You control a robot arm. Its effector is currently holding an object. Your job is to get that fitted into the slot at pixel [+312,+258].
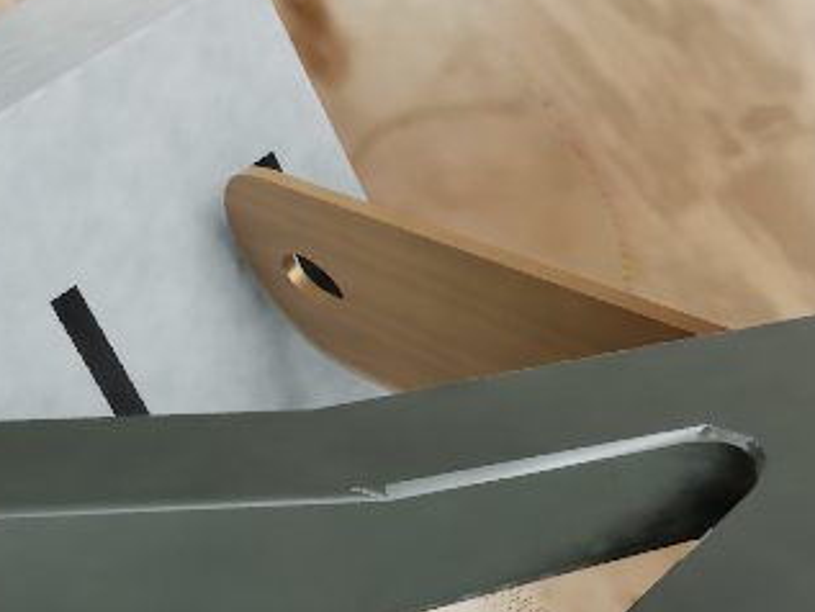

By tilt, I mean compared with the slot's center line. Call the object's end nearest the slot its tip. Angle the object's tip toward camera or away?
away
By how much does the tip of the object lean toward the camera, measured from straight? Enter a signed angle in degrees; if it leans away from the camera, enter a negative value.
3°
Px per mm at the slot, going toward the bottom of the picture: 9.7
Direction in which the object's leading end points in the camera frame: [-0.63, -0.21, 0.75]
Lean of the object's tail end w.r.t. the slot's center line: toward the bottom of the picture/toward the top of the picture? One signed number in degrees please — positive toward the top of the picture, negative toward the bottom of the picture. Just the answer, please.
-9
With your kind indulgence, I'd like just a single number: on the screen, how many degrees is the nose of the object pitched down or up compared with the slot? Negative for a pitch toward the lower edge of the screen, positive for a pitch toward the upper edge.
+9°
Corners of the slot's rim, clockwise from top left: (250, 165), (272, 150), (370, 345), (349, 361)
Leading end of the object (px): (243, 244)
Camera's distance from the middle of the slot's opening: 16.2 cm
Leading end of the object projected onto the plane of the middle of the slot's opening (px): (231, 243)
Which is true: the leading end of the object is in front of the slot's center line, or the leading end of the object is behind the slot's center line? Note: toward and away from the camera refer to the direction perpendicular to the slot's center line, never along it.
In front
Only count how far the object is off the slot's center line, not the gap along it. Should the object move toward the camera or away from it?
away
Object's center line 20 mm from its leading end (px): (362, 295)
